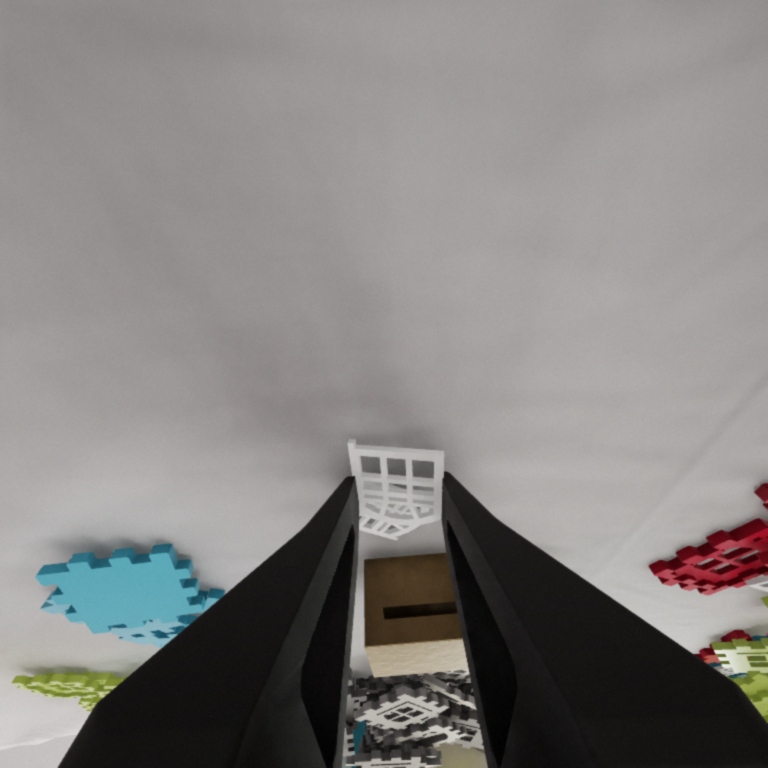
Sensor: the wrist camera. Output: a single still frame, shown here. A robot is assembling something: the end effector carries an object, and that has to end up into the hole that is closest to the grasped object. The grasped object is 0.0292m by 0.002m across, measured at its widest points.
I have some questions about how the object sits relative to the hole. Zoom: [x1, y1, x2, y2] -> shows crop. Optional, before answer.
[270, 340, 580, 650]
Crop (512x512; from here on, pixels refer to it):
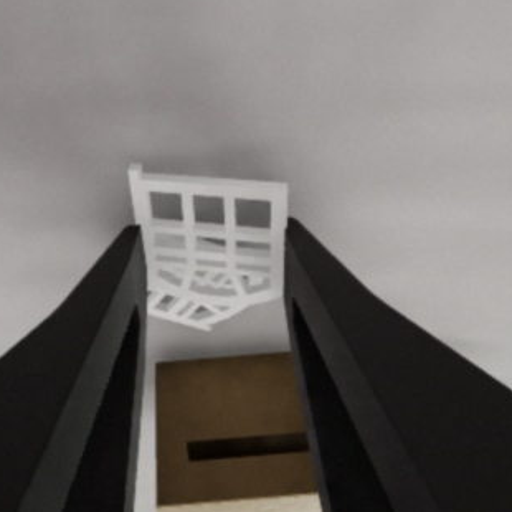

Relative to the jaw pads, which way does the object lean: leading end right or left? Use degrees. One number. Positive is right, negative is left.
0

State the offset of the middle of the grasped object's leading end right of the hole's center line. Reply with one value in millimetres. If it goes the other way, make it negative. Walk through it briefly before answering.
Leading end at [214, 301], hole at [252, 446]
Gap along the axis ≈ 40.3 mm
Pushed straight in, it lands at [219, 386]
Its miss has a component of 31.0 px left
Scale that way ≈ 4.07 px/mm
Offset = 31.0 / 4.07 = 7.6 mm
So: -7.6

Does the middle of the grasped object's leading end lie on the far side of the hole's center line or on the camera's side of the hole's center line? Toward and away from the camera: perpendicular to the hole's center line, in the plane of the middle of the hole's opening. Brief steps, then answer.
Leading end at [214, 301], hole at [252, 446]
Gap along the axis ≈ 40.3 mm
Pushed straight in, it lands at [219, 386]
Its miss has a component of 58.9 px away from the camera
Scale that way ≈ 4.5 px/mm
Offset = 58.9 / 4.5 = 13.1 mm
So: Far side

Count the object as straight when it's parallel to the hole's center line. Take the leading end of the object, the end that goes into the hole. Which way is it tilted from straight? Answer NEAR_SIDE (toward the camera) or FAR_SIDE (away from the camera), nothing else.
NEAR_SIDE

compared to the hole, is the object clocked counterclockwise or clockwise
clockwise

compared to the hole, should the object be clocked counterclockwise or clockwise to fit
counterclockwise

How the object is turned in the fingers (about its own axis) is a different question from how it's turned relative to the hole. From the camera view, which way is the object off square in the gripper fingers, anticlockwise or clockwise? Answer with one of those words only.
clockwise
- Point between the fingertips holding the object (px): [211, 245]
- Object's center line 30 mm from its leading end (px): [207, 191]
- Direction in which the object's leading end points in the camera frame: [0.07, 0.88, 0.47]
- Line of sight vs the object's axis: 39°
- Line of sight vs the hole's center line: 18°
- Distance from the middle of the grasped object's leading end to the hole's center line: 15.2 mm
